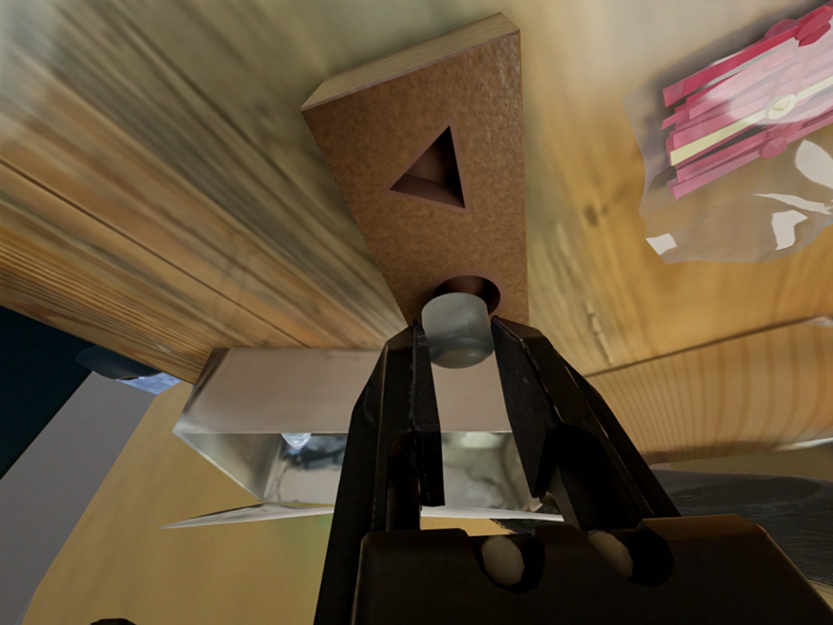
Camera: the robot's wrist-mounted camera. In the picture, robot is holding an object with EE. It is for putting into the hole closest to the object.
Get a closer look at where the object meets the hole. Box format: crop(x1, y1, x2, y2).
crop(350, 230, 540, 420)
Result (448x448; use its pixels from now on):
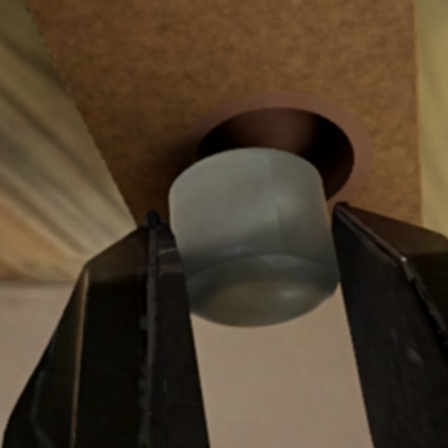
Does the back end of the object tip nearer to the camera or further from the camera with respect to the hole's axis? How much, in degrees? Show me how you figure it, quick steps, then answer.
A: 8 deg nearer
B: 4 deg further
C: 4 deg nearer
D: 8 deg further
If it were straight, the object would be seen about 49° from end-on
It's seen about 57° from end-on
Its back end leans 57 - 49 = 8° further from the camera, so its leading end points nearer to the camera
So: D
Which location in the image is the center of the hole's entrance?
(272, 166)
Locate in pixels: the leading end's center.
(244, 191)
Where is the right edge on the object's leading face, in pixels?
(321, 182)
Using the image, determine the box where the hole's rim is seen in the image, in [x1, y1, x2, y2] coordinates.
[192, 107, 354, 217]
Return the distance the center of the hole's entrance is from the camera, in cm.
10.8 cm
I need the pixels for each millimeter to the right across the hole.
6.9
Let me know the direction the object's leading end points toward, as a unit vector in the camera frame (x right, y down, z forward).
[-0.04, -0.84, 0.55]
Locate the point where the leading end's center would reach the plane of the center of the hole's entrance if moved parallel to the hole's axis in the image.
(243, 171)
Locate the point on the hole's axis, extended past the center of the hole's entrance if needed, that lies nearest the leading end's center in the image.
(273, 187)
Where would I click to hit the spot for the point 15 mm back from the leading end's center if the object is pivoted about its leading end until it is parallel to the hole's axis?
(248, 277)
